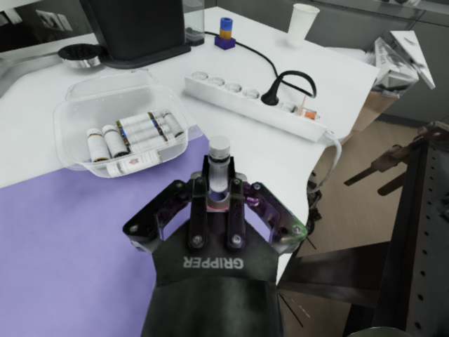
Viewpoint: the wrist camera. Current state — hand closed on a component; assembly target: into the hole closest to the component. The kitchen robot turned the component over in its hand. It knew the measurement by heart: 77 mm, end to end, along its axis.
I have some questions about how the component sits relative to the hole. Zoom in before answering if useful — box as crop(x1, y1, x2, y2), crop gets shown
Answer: crop(170, 110, 270, 210)
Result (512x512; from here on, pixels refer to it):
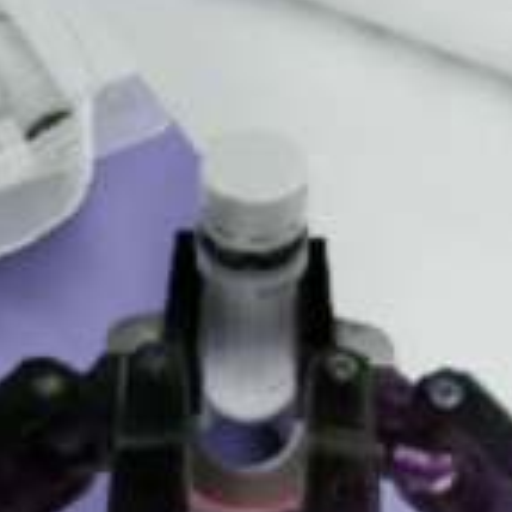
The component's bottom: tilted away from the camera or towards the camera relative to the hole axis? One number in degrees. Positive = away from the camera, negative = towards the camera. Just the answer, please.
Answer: -6
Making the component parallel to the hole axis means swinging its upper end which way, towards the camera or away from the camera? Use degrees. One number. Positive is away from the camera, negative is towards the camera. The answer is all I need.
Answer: -6
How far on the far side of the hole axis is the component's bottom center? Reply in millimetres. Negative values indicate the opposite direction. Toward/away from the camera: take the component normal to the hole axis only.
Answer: -0.5
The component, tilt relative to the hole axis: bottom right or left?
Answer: Right
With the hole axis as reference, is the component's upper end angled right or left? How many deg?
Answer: 4 degrees left
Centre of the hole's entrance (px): (249, 420)
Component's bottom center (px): (248, 390)
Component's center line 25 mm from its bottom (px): (249, 331)
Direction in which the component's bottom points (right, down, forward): [-0.04, 0.64, 0.76]
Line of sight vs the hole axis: 25 degrees
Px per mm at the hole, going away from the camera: 3.3
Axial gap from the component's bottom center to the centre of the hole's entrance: 19.0 mm
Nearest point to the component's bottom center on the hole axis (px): (254, 389)
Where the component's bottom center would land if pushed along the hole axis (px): (243, 421)
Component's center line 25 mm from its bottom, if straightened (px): (255, 342)
